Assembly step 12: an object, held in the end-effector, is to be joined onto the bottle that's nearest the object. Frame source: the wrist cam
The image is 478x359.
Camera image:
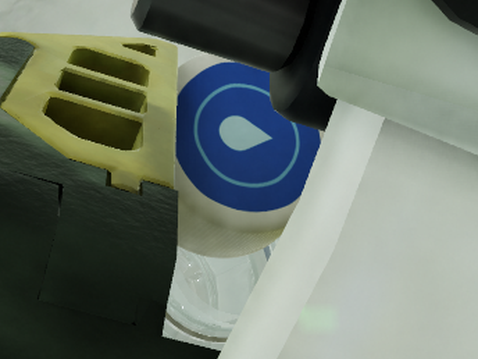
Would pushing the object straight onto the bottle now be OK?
No. Tilt the object's rear end 5° left and 7° down in the image, pivoting on its leading end. Shift the object 5.5 mm right and 12.2 mm down in the image. Then guide it straight on.
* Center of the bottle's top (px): x=243, y=245
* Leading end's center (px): x=216, y=167
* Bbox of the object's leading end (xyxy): [125, 83, 300, 258]
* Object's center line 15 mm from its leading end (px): x=246, y=134
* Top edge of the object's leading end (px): x=214, y=83
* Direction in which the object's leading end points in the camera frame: [-0.34, 0.42, 0.84]
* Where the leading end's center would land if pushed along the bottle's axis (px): x=211, y=171
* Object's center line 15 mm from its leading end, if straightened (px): x=238, y=146
